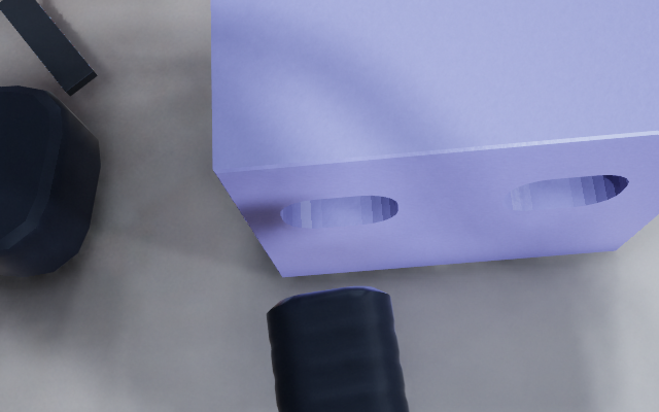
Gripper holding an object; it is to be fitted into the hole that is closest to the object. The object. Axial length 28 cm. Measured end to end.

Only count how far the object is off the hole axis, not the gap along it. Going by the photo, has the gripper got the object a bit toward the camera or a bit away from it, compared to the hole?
A bit toward the camera, 8.7 mm.
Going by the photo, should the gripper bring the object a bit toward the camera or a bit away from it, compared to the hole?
A bit away from the camera, 8.7 mm.
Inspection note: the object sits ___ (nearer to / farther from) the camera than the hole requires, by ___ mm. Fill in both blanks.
Nearer to, 8.7 mm
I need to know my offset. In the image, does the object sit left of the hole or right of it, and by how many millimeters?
Left of it, 4.4 mm
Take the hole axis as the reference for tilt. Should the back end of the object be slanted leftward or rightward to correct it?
It should be slanted leftward.
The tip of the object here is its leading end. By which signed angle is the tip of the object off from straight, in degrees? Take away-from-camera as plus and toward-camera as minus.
+4°
